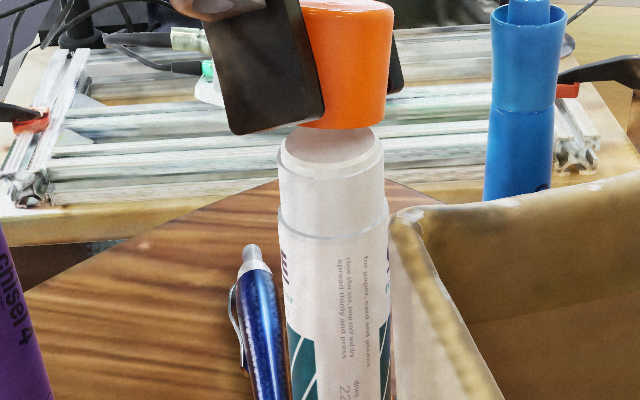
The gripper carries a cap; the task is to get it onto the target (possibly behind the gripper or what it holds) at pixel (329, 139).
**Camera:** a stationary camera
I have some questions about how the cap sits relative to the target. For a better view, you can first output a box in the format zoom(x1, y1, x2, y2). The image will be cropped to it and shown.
zoom(200, 0, 470, 270)
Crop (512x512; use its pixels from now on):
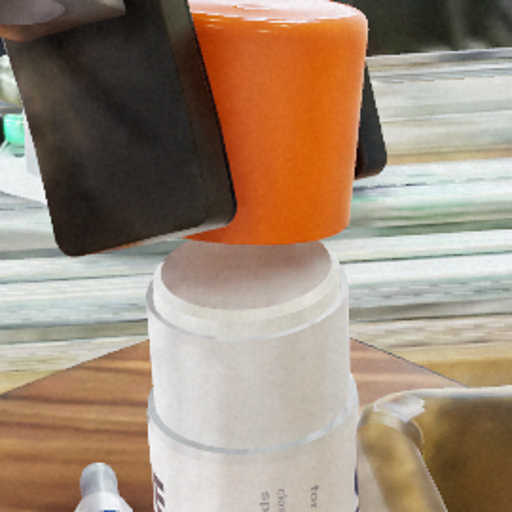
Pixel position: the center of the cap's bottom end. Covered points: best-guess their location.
(235, 216)
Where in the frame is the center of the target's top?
(245, 264)
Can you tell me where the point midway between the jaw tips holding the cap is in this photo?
(232, 216)
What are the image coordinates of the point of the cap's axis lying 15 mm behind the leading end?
(243, 92)
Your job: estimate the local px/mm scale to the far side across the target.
3.9
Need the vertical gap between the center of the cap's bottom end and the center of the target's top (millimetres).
5.3
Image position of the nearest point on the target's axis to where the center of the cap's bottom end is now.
(243, 225)
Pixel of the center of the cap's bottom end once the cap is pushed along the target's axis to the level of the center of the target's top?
(237, 254)
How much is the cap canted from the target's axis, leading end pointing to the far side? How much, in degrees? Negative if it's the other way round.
-13
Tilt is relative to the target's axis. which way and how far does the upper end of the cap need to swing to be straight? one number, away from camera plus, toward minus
-13°
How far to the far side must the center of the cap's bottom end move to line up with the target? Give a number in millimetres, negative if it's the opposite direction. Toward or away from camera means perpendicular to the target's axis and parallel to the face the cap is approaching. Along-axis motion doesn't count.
-2.6
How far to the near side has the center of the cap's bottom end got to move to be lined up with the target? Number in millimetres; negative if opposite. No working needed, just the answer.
2.6
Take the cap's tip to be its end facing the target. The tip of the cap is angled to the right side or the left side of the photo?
It is angled to the left side.
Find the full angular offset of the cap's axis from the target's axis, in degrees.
15
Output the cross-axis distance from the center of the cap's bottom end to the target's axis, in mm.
2.8
